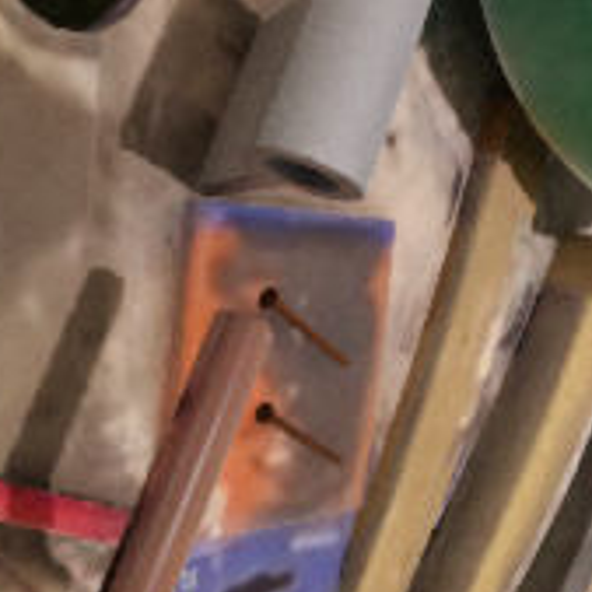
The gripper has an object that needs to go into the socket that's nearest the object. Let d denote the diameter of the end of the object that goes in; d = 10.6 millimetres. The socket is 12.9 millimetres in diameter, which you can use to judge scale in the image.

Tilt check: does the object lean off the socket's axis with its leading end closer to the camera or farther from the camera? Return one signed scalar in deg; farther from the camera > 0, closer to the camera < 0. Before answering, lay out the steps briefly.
If it were straight, the object would be seen about 87° from end-on
It's seen about 82° from end-on
Its tail end leans 87 - 82 = 5° closer to the camera, so its leading end points farther from the camera
Answer: 5
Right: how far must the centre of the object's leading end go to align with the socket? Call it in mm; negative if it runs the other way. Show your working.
Leading end at (246, 316), socket at (302, 175)
Gap along the axis ≈ 24.6 mm
Pushed straight in, it lands at (300, 174)
Its miss has a component of 2.1 px left
Scale that way ≈ 6.19 px/mm
Offset = 2.1 / 6.19 = 0.3 mm
Answer: 0.3
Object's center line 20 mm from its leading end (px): (199, 435)
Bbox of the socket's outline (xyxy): [264, 157, 339, 191]
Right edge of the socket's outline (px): (339, 189)
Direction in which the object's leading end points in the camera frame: [0.37, -0.92, 0.16]
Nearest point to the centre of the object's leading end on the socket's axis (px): (248, 317)
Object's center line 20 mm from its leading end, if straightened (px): (200, 435)
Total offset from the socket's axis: 0.3 mm
